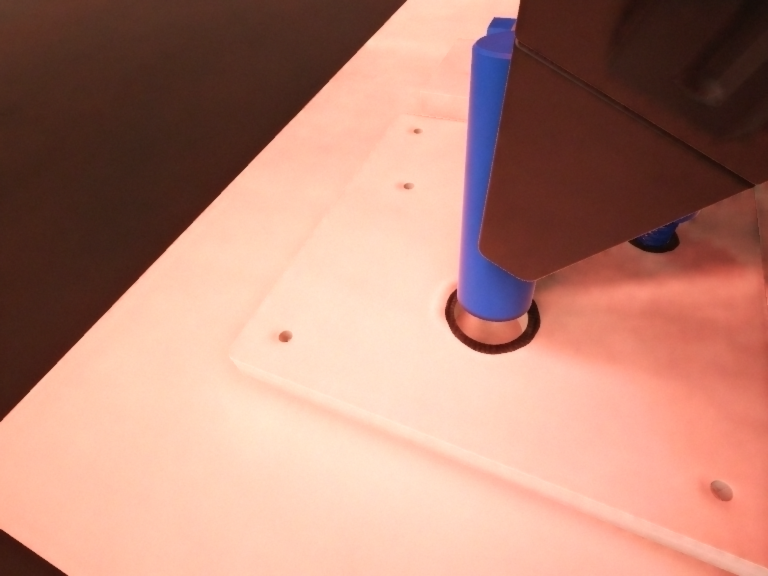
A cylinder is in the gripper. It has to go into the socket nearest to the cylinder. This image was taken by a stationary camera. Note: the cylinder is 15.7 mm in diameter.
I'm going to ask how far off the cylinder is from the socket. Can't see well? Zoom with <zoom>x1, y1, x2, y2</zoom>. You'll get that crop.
<zoom>410, 270, 560, 420</zoom>
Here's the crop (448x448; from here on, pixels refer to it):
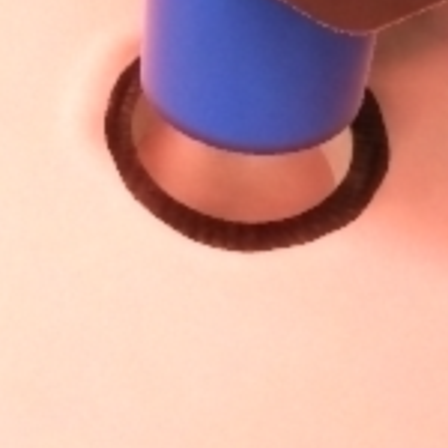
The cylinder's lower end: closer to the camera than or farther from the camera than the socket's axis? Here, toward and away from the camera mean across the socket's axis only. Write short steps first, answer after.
Bottom at [249, 82], socket at [241, 128]
Gap along the axis ≈ 8.7 mm
Pushed straight in, it lands at [237, 148]
Its miss has a component of 20.5 px closer to the camera
Scale that way ≈ 10.44 px/mm
Offset = 20.5 / 10.44 = 2.0 mm
So: Closer
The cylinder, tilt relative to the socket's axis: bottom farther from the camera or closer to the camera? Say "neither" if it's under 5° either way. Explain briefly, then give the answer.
If it were straight, the cylinder would be seen about 37° from end-on
It's seen about 48° from end-on
Its rear end leans 48 - 37 = 11° farther from the camera, so its bottom points closer to the camera
So: Closer
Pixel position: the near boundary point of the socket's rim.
[224, 220]
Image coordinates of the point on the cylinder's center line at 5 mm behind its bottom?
[256, 29]
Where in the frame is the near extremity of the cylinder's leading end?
[234, 158]
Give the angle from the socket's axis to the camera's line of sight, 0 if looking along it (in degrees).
35
